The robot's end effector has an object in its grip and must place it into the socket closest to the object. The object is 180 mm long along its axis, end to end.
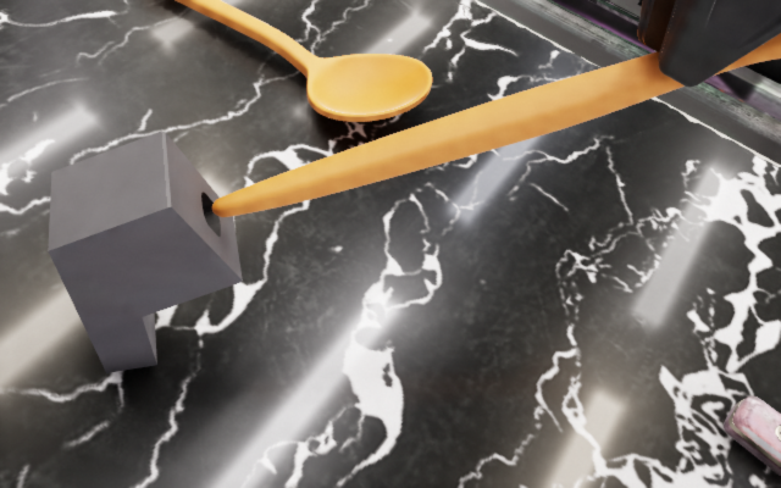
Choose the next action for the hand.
Tilt the object's back end 2.7° toward the top of the picture and 2.2° to the near side, pivoting on its leading end. Shift the object 1.3 mm to the far side. Then slide it straight in.
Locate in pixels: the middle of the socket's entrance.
[211, 214]
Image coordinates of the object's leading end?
[212, 210]
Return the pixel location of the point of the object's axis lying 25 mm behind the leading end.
[323, 176]
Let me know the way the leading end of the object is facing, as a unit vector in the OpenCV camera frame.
[-0.96, 0.29, 0.02]
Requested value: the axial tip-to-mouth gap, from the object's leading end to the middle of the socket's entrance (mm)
0.9 mm
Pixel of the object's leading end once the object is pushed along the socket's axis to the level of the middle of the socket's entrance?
[208, 211]
